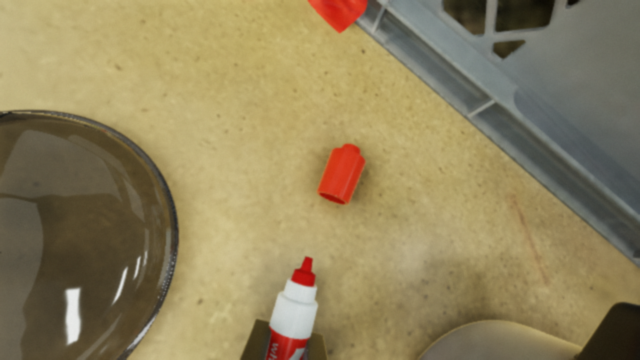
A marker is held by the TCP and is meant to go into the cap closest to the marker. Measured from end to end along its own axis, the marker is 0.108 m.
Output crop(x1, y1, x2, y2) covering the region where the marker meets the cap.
crop(210, 130, 440, 360)
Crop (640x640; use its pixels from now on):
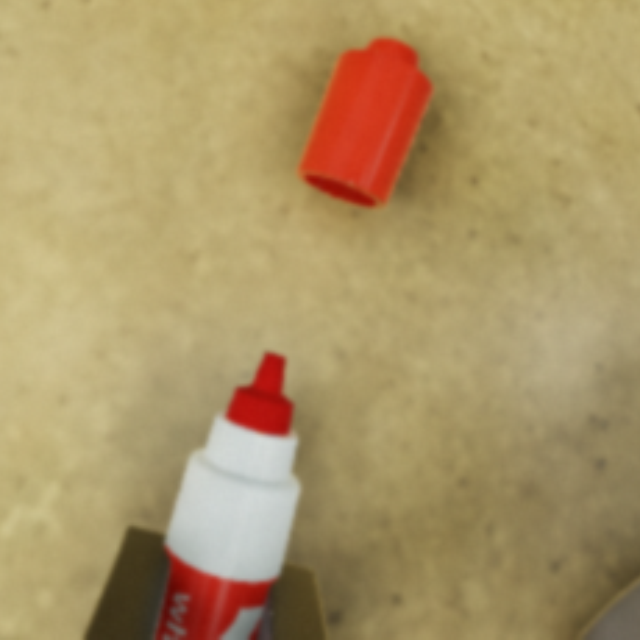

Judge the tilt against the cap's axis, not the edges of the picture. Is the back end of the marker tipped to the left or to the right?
right

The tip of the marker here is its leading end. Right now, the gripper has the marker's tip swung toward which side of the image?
Left

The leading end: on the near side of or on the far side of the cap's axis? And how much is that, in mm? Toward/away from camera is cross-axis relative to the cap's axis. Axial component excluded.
Can't tell exactly from this view: probably between 14 mm to the near side and 4 mm to the near side. I'd look again from closer, or from another side.
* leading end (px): (275,354)
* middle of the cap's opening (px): (340,190)
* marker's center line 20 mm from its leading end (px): (238,498)
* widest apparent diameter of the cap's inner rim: 78 px
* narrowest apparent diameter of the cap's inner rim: 15 px
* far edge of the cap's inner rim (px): (337,197)
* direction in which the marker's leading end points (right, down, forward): [0.26, -0.93, 0.25]
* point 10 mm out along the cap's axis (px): (318,245)
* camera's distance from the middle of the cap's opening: 11.0 cm
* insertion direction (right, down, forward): [0.37, -0.89, 0.25]
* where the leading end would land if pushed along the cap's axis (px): (342,182)
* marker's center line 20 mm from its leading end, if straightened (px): (222,492)
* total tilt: 7°
